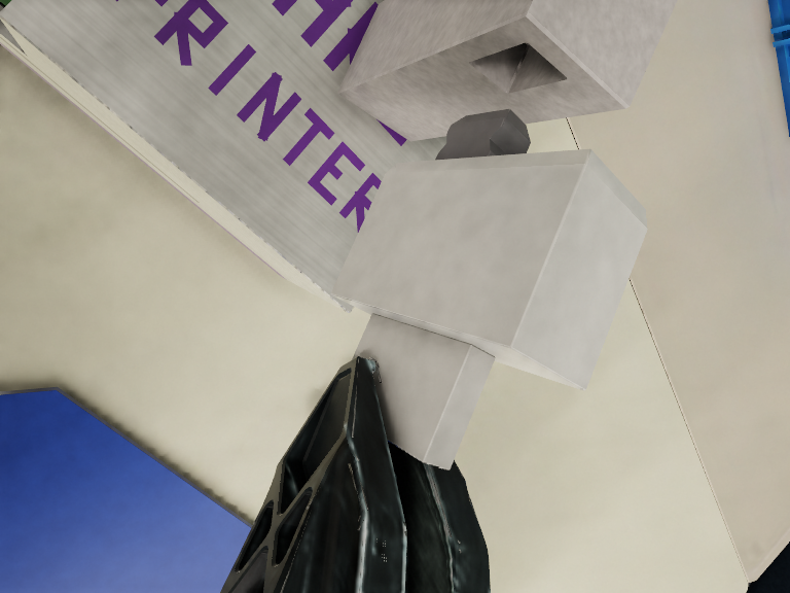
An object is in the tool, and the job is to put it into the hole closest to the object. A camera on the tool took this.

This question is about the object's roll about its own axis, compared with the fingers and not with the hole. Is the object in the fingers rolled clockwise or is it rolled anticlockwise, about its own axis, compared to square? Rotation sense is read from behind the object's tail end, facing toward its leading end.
Clockwise
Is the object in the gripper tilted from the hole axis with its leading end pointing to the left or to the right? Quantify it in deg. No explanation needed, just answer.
1° left
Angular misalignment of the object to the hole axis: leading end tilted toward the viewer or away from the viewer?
Away
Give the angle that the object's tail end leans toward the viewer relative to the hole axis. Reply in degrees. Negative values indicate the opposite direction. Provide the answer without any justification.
5
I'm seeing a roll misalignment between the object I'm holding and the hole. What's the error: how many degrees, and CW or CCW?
8° CW
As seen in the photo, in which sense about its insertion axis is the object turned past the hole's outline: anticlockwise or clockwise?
clockwise
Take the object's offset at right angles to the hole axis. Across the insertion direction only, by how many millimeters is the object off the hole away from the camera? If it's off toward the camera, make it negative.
+6 mm
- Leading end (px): (495, 119)
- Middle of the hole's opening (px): (515, 70)
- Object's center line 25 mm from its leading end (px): (442, 242)
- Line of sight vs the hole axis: 63°
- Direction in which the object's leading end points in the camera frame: [0.40, -0.91, 0.12]
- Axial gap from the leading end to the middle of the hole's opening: 7 mm
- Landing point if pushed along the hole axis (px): (511, 85)
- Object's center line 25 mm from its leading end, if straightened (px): (438, 243)
